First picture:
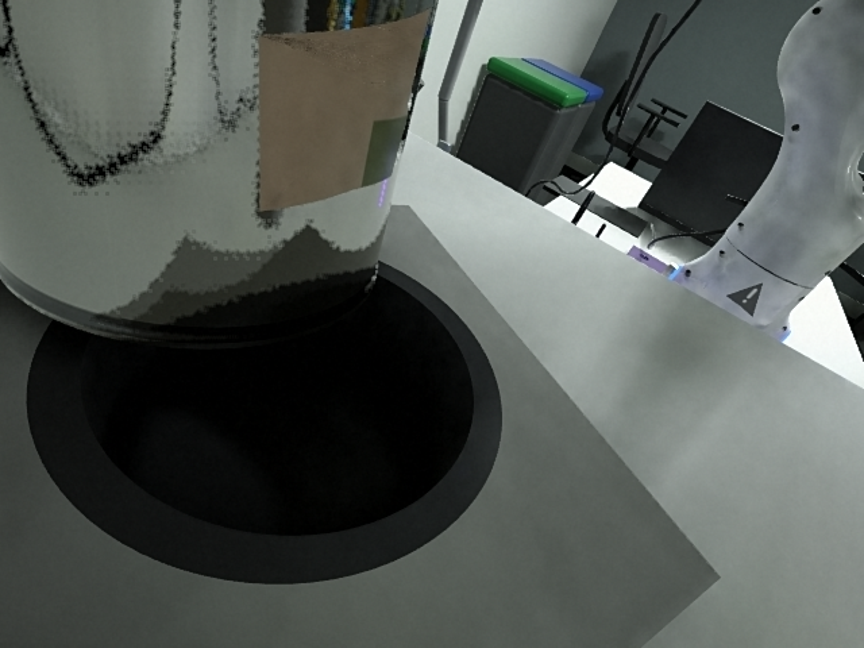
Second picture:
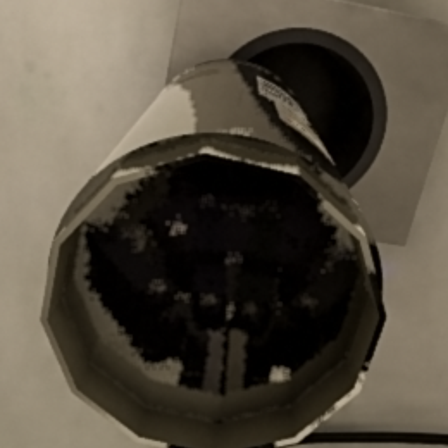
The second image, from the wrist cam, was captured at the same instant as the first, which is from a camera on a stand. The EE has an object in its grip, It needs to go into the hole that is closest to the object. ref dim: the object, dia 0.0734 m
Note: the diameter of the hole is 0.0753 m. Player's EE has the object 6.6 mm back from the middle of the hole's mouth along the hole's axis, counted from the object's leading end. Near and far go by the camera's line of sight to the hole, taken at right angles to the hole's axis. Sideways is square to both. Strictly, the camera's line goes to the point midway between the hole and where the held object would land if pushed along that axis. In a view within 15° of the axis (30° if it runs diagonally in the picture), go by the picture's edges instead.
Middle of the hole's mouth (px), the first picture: (305, 354)
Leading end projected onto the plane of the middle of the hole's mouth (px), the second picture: (225, 135)
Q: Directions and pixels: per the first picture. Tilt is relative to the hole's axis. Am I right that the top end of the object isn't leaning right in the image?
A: Yes
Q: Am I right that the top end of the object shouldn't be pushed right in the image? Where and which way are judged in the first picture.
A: No
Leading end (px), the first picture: (213, 242)
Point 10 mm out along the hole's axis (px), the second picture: (299, 128)
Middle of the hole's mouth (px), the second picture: (295, 123)
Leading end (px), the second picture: (226, 139)
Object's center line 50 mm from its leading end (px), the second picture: (223, 177)
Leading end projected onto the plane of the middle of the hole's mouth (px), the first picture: (212, 265)
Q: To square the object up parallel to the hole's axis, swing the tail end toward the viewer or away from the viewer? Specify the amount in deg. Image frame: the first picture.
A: Toward, 5.4°
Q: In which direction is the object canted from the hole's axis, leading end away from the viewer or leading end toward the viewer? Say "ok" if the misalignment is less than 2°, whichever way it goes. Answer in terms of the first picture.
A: Toward
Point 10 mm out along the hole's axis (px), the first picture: (313, 319)
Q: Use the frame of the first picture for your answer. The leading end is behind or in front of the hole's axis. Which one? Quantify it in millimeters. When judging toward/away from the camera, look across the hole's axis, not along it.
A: Behind, 25.8 mm
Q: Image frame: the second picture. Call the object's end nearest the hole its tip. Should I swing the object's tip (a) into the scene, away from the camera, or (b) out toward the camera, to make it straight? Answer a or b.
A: b
